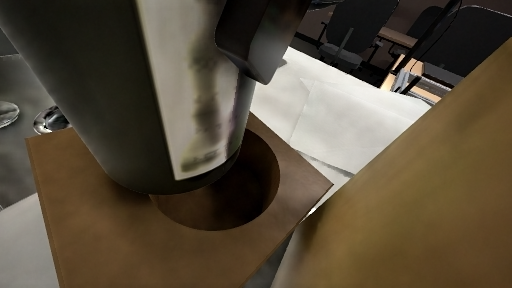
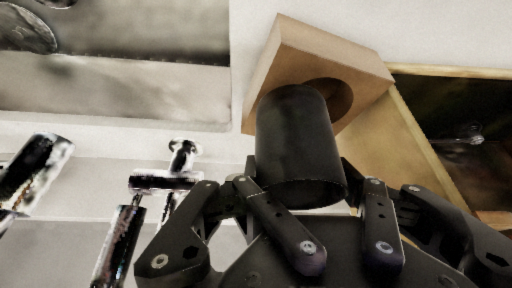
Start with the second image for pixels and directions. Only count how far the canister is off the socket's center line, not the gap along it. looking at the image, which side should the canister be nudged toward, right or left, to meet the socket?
right
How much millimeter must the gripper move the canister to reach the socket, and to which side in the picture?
23.6 mm to the right
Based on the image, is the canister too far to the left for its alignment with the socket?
Yes
